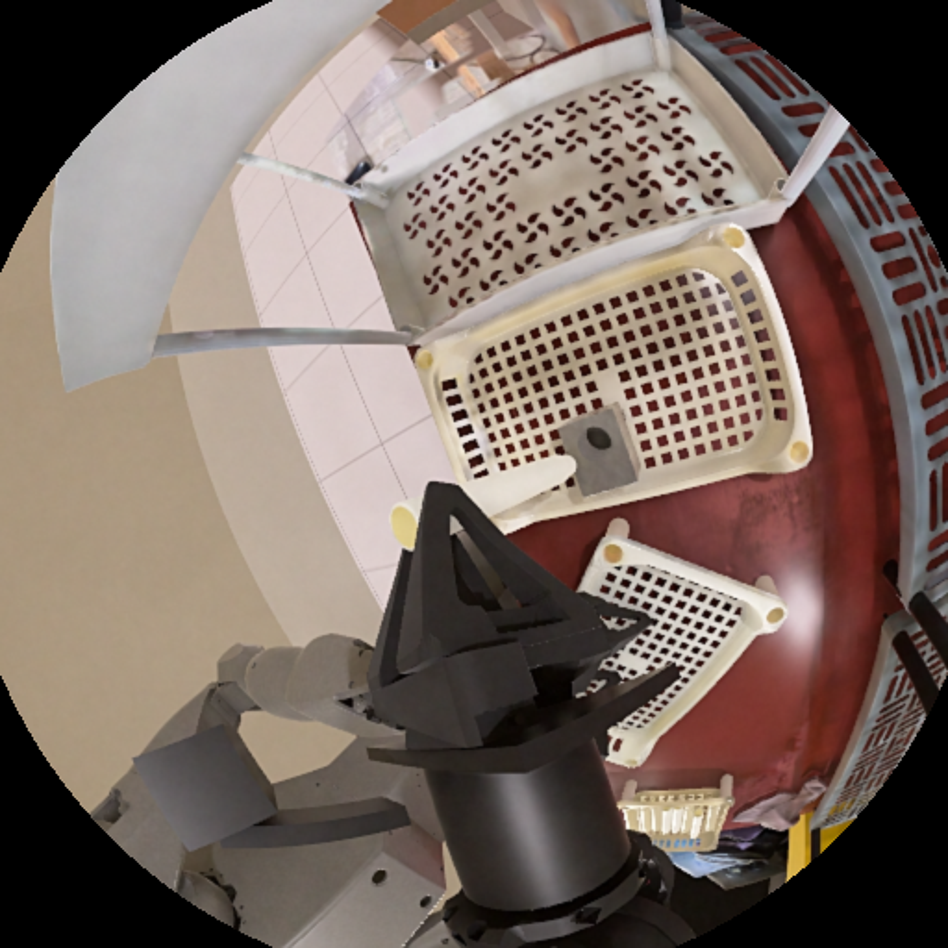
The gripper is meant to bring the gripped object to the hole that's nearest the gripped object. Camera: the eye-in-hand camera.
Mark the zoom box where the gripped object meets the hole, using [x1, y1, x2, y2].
[520, 380, 710, 570]
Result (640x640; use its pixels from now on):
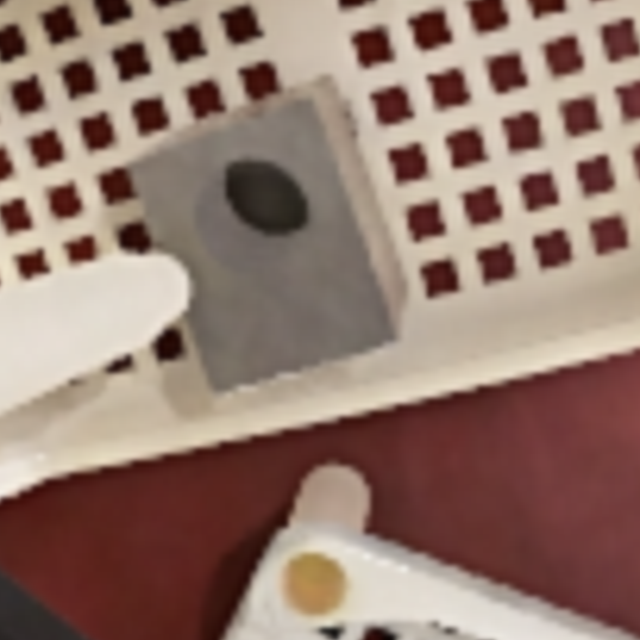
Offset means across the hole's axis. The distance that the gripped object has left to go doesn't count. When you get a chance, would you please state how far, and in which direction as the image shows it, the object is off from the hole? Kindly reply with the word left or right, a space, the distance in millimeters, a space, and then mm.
left 16.0 mm
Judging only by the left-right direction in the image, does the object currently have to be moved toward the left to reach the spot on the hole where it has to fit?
No
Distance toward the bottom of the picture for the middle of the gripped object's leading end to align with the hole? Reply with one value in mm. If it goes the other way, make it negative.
-13.6
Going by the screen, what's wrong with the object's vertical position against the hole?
It's low
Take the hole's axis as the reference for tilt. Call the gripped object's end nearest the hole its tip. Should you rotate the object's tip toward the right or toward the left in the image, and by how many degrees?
Toward the left, 12.7°
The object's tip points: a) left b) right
b
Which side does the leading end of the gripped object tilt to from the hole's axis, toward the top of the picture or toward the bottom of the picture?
down
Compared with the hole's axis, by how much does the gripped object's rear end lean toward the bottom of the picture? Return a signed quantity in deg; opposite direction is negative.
-3.2
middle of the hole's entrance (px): (251, 217)
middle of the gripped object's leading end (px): (157, 287)
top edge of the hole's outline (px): (256, 159)
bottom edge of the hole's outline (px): (246, 274)
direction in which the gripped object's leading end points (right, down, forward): [0.64, -0.19, 0.74]
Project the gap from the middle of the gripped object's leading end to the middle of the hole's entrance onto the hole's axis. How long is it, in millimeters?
Hard to tell from nearly end-on: roughly 5 to 32 mm. A side view would settle it.
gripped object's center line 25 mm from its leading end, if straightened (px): (127, 322)
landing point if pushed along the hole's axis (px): (174, 268)
